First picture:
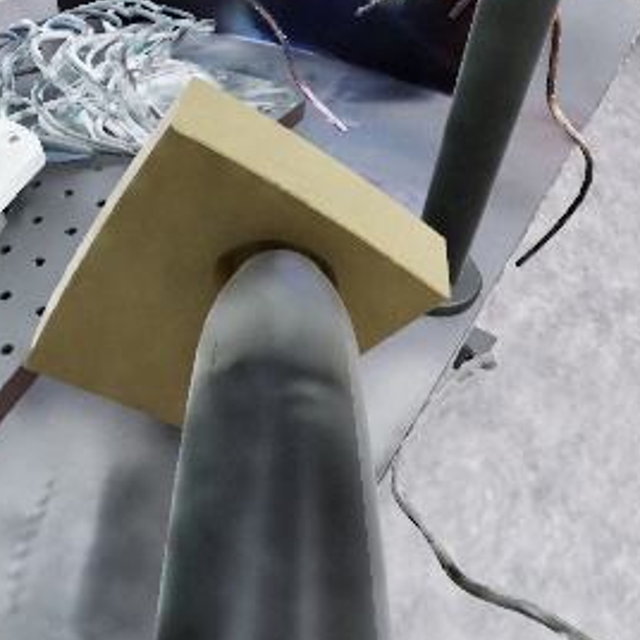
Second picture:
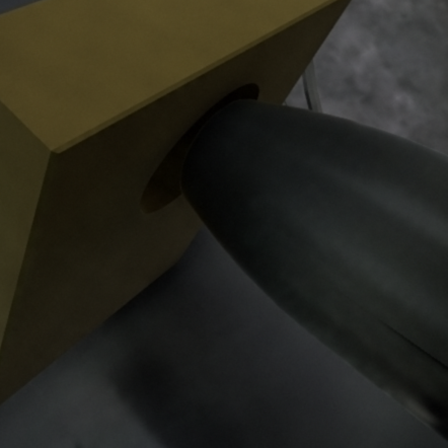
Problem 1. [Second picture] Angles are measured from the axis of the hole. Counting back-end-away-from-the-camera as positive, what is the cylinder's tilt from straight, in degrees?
-13 degrees
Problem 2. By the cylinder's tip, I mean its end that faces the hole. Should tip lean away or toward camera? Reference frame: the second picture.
toward
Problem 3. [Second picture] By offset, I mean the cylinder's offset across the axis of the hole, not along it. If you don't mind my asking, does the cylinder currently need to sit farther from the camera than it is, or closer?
farther
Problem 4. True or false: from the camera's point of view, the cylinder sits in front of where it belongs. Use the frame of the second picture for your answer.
True
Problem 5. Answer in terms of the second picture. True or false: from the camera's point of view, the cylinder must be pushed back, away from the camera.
True
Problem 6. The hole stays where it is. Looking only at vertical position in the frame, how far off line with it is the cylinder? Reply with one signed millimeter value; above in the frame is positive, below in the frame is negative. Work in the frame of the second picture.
+2.8 mm
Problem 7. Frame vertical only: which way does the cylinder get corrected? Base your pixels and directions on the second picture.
Toward the bottom
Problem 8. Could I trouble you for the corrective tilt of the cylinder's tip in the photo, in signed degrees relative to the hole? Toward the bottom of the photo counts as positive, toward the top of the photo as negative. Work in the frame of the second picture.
-7°
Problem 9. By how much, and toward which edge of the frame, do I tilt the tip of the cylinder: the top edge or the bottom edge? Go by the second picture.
7° toward the top edge
